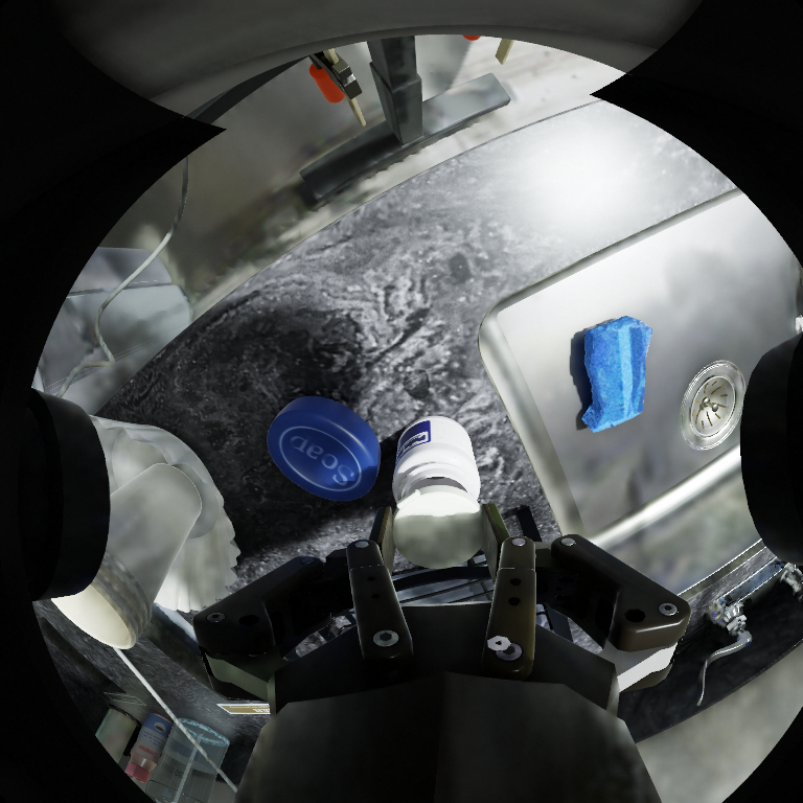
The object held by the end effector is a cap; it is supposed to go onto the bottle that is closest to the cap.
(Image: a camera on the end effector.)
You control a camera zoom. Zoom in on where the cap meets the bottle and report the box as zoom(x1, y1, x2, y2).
zoom(340, 440, 490, 590)
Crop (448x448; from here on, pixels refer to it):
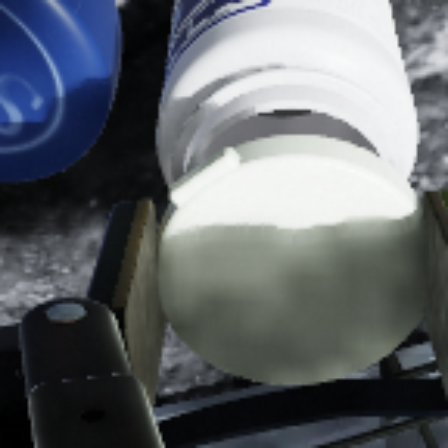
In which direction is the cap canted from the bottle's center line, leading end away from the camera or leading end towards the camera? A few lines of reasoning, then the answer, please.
Leading end at (294,253)
10 mm back along its center line: (295,290)
If it were straight, that would be at (296,293)
The difference has a component of 3.6 px towards the camera
At about 5.0 px/mm, that's 3.6 / 5.0 = 0.7 mm
Its tail end leans asin(0.7 / 10) = 4° that way, so its leading end points away from the camera
Answer: Away
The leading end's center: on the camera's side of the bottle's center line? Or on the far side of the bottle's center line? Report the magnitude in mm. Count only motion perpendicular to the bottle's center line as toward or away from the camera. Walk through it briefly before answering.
Leading end at (294,253), bottle at (289,192)
Gap along the axis ≈ 19.0 mm
Pushed straight on, it lands at (290,184)
Its miss has a component of 7.8 px towards the camera
Scale that way ≈ 4.72 px/mm
Offset = 7.8 / 4.72 = 1.7 mm
Answer: Camera's side, 1.7 mm
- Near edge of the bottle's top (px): (284,100)
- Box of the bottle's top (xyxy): [182, 100, 396, 275]
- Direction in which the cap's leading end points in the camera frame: [0.07, -0.28, 0.96]
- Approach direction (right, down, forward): [0.05, -0.34, 0.94]
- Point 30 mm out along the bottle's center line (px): (295,306)
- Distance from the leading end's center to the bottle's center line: 1.7 mm
